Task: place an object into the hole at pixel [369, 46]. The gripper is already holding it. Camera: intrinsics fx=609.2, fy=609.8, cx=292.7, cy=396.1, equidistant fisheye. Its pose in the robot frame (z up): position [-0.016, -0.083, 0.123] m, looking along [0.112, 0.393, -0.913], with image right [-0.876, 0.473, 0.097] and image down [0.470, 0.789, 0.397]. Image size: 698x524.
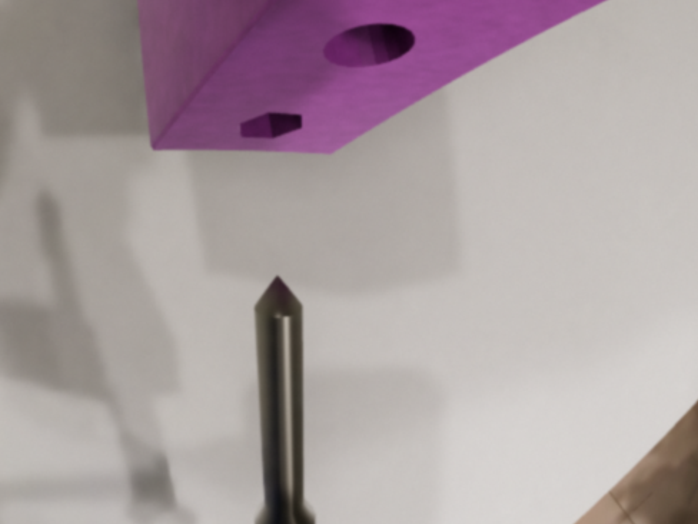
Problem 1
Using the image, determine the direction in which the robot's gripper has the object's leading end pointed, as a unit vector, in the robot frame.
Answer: [-0.44, -0.88, 0.16]
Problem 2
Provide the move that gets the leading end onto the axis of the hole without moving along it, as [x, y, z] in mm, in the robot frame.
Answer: [-11.1, 3.2, 2.9]
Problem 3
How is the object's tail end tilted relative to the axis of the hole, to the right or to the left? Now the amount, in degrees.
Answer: Left, 9 degrees
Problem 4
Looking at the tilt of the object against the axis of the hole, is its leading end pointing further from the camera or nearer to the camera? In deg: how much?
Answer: Nearer, 29 degrees
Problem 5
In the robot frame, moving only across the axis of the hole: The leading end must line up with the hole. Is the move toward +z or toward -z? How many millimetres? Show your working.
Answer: Move to the right ≈ 11.8 mm, along [-0.94, 0.31, 0.14]
Move further from the camera ≈ -1.3 mm, along [-0.02, 0.38, -0.93]
z: 11.8 × 0.14 + -1.3 × -0.93 = 2.9 mm
Answer: +z, 2.9 mm
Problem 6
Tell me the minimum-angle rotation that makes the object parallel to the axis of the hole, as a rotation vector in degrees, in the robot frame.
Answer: [27, -13, 5]
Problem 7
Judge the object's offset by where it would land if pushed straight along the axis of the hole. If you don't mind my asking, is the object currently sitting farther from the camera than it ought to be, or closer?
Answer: farther
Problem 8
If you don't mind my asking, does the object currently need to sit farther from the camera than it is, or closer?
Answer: closer
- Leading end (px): (277, 274)
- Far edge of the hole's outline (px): (368, 66)
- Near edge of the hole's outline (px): (370, 24)
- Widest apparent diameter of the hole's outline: 92 px
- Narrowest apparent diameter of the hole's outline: 41 px
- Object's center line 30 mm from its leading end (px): (284, 519)
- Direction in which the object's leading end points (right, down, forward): [-0.01, -0.84, -0.55]
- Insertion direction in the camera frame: [-0.15, -0.99, -0.06]
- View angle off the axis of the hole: 62 degrees
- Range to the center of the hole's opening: 6.0 cm
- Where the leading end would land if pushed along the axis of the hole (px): (247, 72)
